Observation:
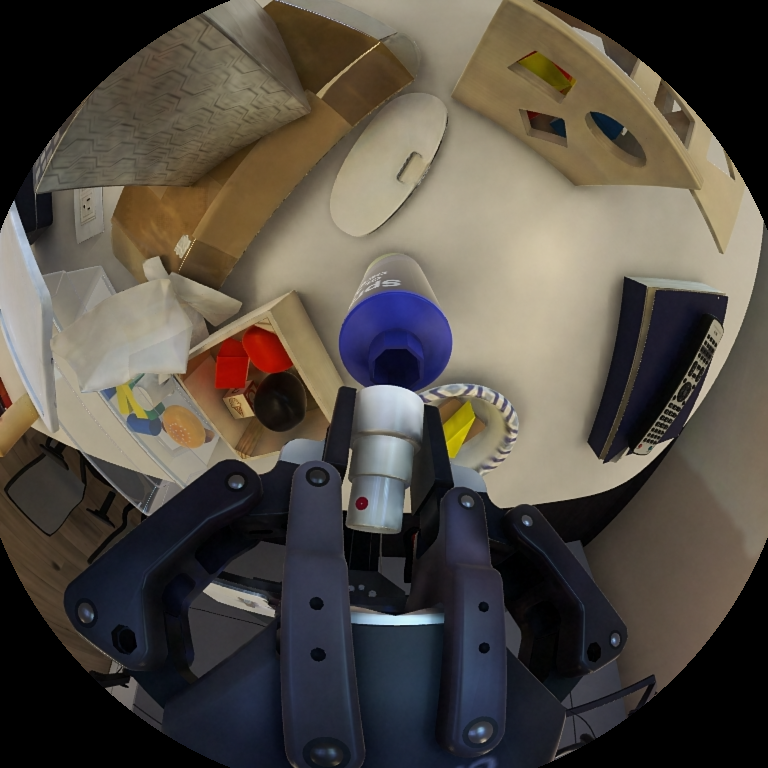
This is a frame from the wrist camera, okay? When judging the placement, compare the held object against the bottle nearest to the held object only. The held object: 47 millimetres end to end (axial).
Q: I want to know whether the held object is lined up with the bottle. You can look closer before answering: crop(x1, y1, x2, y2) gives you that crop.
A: crop(230, 270, 500, 540)
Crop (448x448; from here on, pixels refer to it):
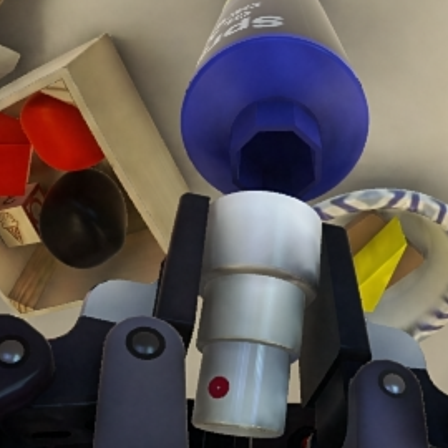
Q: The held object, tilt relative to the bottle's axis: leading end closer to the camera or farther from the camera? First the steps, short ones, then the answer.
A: If it were straight, the held object would be seen about 37° from end-on
It's seen about 59° from end-on
Its back end leans 59 - 37 = 22° farther from the camera, so its leading end points closer to the camera
So: closer
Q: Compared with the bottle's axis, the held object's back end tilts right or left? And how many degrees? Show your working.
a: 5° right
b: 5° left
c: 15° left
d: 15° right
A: Leading end at (262, 224)
30 mm back along its center line: (249, 350)
If it were straight, that would be at (260, 322)
The difference has a component of 12.5 px left
At about 5.24 px/mm, that's 12.5 / 5.24 = 2.4 mm
Its back end leans asin(2.4 / 30) = 5° that way, so its leading end points right
So: b
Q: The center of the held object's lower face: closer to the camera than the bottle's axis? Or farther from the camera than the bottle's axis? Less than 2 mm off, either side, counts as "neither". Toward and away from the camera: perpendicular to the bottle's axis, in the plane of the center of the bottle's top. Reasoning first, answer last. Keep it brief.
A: Leading end at (262, 224), bottle at (276, 166)
Gap along the axis ≈ 6.7 mm
Pushed straight on, it lands at (263, 207)
Its miss has a component of 40.8 px farther from the camera
Scale that way ≈ 3.6 px/mm
Offset = 40.8 / 3.6 = 11.3 mm
So: farther
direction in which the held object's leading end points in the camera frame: [0.10, -0.81, 0.58]
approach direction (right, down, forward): [0.03, -0.54, 0.84]
